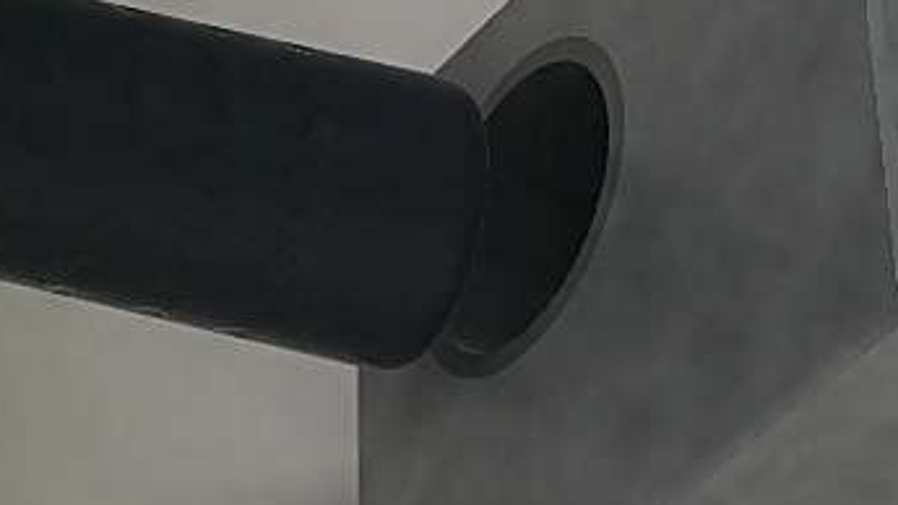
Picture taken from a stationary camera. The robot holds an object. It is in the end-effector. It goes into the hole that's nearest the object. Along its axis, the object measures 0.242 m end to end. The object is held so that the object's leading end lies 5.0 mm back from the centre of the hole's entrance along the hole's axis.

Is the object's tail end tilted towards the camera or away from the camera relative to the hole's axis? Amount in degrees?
6° away
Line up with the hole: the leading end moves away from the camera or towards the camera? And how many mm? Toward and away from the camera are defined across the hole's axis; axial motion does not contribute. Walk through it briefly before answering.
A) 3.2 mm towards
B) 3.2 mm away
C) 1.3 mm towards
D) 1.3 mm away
Leading end at (436, 230), hole at (518, 206)
Gap along the axis ≈ 5.0 mm
Pushed straight in, it lands at (492, 251)
Its miss has a component of 7.9 px away from the camera
Scale that way ≈ 6.15 px/mm
Offset = 7.9 / 6.15 = 1.3 mm
=> C
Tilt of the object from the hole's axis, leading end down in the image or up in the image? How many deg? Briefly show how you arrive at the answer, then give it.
Leading end at (436, 230)
30 mm back along its center line: (45, 139)
If it were straight, that would be at (75, 92)
The difference has a component of 54.6 px down in the image
At about 14.21 px/mm, that's 54.6 / 14.21 = 3.8 mm
Its tail end leans asin(3.8 / 30) = 7° that way, so its leading end points up in the image
=> 7° up
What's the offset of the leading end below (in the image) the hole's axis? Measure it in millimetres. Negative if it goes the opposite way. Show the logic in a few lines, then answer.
Leading end at (436, 230), hole at (518, 206)
Gap along the axis ≈ 5.0 mm
Pushed straight in, it lands at (492, 251)
Its miss has a component of 51.3 px down in the image
Scale that way ≈ 13.29 px/mm
Offset = 51.3 / 13.29 = 3.9 mm
=> 3.9
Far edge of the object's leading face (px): (390, 209)
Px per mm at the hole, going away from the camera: 6.2
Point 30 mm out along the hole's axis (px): (165, 68)
